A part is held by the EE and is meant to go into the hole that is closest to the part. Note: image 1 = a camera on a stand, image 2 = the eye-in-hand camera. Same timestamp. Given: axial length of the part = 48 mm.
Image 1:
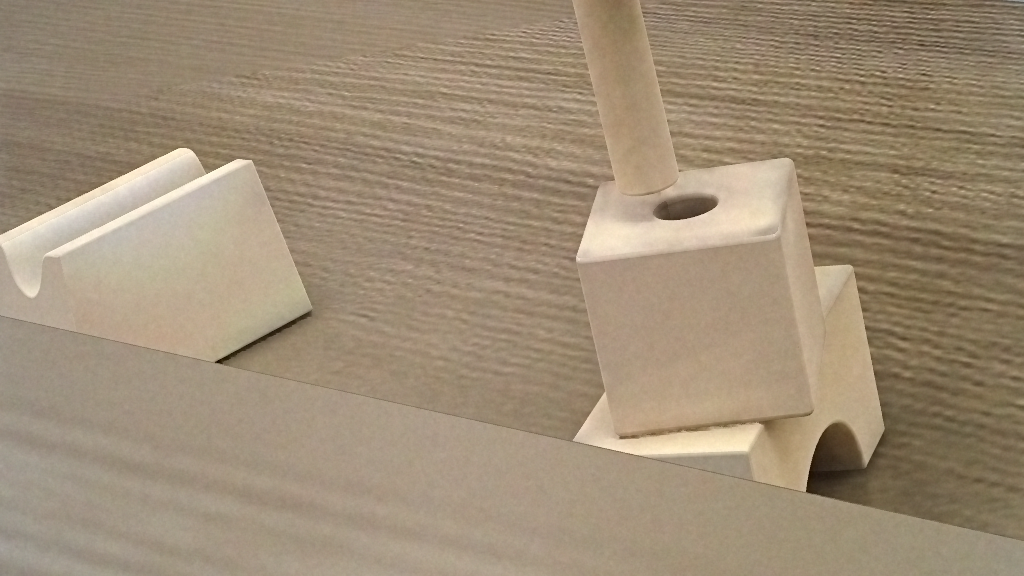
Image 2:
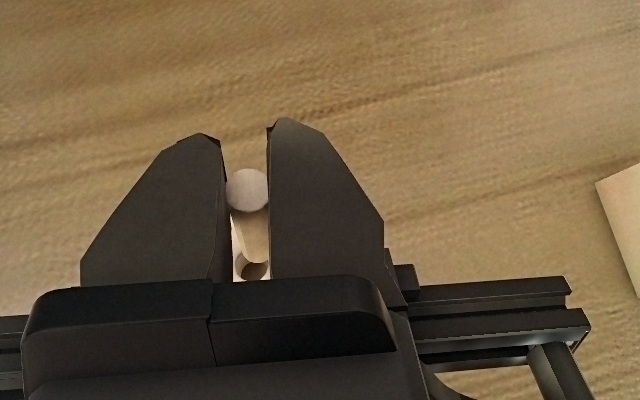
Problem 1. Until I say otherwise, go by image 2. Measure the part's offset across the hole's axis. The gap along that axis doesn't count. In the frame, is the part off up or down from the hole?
up
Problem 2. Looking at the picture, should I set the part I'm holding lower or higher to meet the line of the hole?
lower
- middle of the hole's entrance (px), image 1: [685, 205]
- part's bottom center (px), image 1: [648, 184]
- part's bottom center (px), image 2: [258, 247]
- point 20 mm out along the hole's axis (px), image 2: [246, 249]
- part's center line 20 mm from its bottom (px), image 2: [254, 228]
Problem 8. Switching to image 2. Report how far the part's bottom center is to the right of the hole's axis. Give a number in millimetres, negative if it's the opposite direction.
1.9
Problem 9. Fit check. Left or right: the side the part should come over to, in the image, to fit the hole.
Left
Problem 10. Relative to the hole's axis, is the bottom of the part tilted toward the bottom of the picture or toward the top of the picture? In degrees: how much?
1° down
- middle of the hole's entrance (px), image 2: [251, 265]
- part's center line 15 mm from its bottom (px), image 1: [626, 89]
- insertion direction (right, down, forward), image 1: [0.22, 0.90, 0.38]
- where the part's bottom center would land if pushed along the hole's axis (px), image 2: [258, 250]
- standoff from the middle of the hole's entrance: 4.6 mm
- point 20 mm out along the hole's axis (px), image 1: [658, 79]
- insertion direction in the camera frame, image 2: [-0.06, 0.32, 0.95]
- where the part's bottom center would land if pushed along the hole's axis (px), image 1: [655, 212]
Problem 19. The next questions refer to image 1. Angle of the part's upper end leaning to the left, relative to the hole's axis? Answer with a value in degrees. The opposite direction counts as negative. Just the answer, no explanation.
1
